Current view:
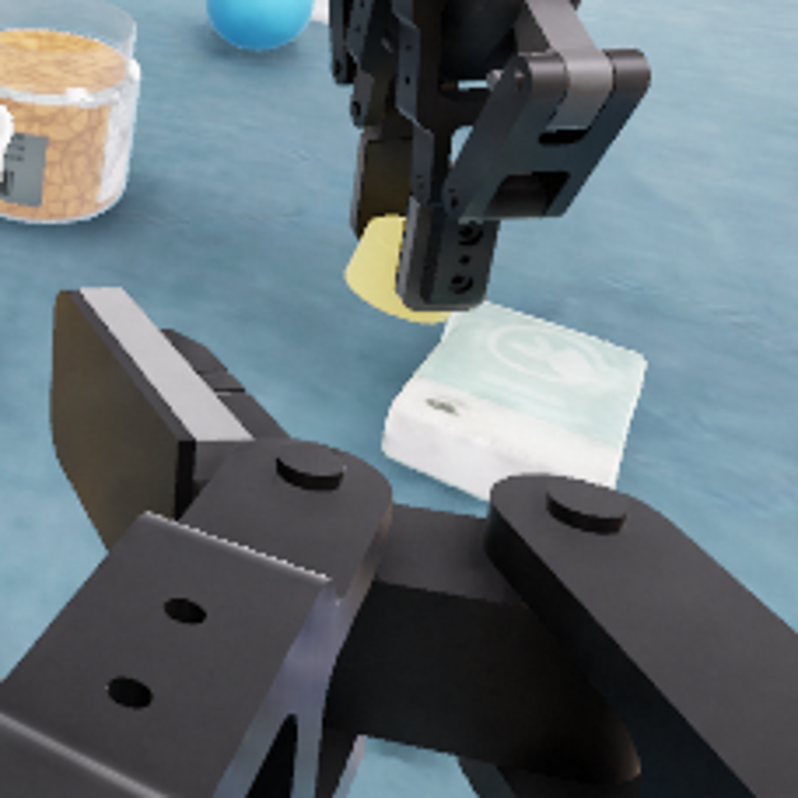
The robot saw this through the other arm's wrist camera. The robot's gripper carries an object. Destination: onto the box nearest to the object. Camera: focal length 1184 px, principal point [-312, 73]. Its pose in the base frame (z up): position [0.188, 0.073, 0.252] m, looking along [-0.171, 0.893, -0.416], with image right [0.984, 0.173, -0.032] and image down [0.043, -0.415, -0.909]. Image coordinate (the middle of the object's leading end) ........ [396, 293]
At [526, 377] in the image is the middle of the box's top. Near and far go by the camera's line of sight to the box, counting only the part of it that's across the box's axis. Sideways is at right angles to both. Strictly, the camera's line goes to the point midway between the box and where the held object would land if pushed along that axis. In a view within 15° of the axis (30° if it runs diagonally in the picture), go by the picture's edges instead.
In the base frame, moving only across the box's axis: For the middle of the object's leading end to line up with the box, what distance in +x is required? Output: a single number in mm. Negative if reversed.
26.9
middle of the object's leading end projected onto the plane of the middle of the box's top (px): [391, 313]

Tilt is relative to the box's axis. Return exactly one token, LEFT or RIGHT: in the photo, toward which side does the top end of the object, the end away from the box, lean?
RIGHT

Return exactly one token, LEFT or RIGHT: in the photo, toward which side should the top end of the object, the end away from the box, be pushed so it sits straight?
LEFT
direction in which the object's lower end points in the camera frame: [-0.14, 0.89, 0.43]
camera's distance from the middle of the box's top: 42.9 cm

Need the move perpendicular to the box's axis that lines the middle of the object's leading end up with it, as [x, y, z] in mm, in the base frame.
[26.9, -27.6, 0.0]

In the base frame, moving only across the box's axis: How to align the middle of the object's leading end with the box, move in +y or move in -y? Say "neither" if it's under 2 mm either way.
-y

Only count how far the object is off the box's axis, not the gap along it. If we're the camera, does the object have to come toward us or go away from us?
toward us

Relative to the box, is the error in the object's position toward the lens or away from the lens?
Away from the lens
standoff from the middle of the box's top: 7.7 mm

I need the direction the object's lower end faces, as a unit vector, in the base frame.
[-0.17, -0.01, -0.98]

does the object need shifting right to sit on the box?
yes
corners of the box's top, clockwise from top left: [461, 290], [651, 353], [608, 488], [395, 403]
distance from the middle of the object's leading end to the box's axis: 38.5 mm
